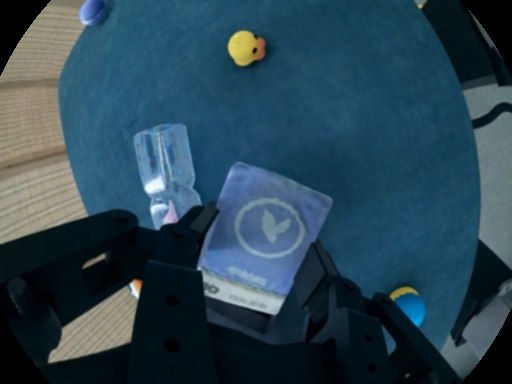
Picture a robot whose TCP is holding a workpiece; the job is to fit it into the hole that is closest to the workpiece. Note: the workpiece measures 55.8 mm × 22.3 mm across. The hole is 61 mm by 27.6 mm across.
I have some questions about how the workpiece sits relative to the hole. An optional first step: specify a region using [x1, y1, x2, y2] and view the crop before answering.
[90, 120, 350, 380]
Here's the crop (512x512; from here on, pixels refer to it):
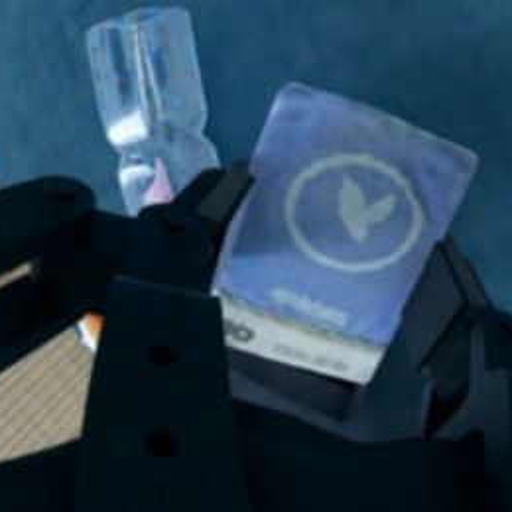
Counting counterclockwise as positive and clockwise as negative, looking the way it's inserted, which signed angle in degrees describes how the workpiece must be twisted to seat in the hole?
-13.7°
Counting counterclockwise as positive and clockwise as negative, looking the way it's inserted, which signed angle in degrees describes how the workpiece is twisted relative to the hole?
13.7°
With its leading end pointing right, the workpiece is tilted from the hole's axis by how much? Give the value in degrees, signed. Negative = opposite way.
-0.8
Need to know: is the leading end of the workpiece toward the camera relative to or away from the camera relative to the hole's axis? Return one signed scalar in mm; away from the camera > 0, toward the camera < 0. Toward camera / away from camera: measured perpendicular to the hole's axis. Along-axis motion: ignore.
0
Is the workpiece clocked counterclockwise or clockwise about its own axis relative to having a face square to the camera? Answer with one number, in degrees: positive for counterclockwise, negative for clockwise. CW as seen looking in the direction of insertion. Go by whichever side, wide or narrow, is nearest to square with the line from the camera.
+9.4
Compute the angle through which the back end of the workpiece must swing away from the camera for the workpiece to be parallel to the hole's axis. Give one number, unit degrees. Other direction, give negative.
-15.8
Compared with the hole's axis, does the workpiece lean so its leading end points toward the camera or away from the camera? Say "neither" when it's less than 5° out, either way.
toward
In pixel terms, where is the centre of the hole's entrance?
(279, 356)
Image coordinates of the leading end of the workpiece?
(283, 345)
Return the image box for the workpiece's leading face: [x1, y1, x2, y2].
[199, 301, 365, 385]
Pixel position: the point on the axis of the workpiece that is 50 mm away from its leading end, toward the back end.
(343, 204)
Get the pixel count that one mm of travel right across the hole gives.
3.1
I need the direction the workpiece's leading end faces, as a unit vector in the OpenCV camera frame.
[-0.36, 0.93, 0.10]
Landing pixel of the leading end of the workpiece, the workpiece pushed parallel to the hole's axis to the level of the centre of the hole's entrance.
(278, 357)
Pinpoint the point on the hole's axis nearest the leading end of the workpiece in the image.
(284, 344)
